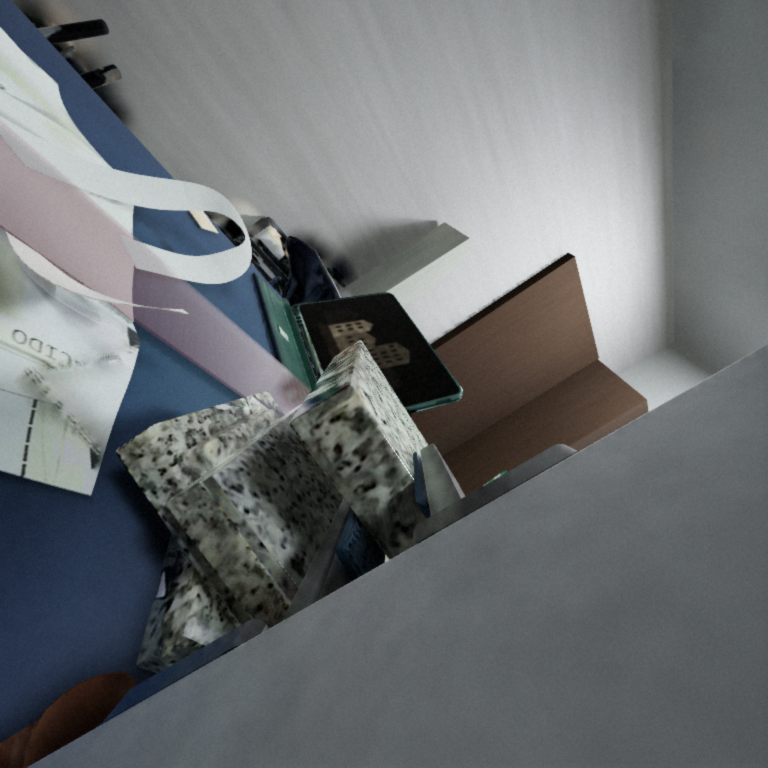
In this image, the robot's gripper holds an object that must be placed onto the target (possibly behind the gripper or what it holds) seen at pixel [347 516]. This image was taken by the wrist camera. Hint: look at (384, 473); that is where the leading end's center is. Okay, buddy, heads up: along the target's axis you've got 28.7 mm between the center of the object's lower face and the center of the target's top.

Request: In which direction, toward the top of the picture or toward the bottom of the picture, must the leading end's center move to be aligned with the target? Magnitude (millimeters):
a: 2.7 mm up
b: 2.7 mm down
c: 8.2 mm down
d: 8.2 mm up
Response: c
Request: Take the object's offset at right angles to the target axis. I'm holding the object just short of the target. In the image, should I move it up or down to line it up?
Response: down
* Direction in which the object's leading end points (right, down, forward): [-0.85, 0.53, 0.07]
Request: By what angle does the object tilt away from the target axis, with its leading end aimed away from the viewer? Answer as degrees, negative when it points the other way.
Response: -4
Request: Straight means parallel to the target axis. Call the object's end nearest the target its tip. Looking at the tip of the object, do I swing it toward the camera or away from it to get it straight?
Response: Away
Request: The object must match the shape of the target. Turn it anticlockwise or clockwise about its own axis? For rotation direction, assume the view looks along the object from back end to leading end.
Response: Clockwise
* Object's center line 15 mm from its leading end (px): (410, 457)
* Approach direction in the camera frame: [-0.83, 0.55, 0.13]
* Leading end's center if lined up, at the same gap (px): (395, 486)
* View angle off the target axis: 68 degrees
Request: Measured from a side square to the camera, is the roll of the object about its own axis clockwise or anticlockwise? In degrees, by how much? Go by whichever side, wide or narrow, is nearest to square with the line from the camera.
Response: Anticlockwise, 23 degrees
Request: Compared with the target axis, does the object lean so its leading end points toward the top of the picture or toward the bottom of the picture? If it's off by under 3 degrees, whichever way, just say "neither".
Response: neither
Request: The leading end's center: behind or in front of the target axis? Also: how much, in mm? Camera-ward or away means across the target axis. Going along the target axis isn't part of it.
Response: In front, 5.6 mm
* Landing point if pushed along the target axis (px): (336, 503)
